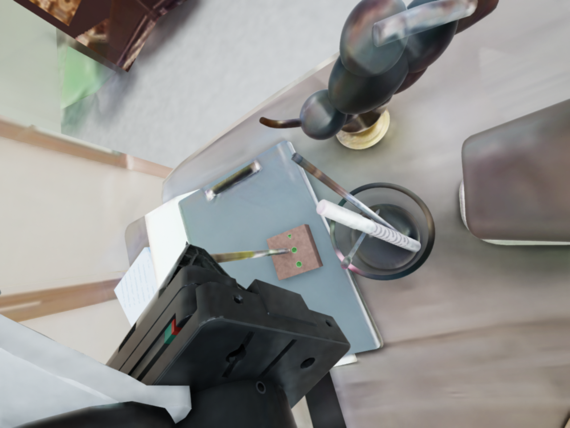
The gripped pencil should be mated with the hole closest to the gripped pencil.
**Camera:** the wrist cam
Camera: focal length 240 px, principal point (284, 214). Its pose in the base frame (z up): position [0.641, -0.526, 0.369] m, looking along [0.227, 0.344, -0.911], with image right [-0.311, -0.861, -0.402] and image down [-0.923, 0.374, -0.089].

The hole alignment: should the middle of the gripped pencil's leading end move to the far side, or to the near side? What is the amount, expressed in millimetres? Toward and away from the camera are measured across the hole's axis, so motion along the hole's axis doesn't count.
1.8 mm to the near side
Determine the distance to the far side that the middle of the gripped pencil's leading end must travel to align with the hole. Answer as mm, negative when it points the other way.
-1.8
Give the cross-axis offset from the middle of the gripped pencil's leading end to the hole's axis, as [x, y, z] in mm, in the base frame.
[-0.7, -1.7, 0.0]
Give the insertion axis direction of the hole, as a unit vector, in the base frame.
[0.00, 0.00, -1.00]
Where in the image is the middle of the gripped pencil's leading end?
(290, 250)
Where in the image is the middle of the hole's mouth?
(294, 250)
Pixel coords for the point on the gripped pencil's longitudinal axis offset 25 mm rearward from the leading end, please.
(283, 251)
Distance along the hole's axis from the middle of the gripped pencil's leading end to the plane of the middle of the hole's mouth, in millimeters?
Hard to tell from this far: roughly 0 to 28 mm. A closer look would help.
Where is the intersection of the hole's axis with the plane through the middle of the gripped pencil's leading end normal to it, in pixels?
(292, 250)
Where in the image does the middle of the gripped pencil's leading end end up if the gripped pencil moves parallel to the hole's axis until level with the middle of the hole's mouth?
(293, 249)
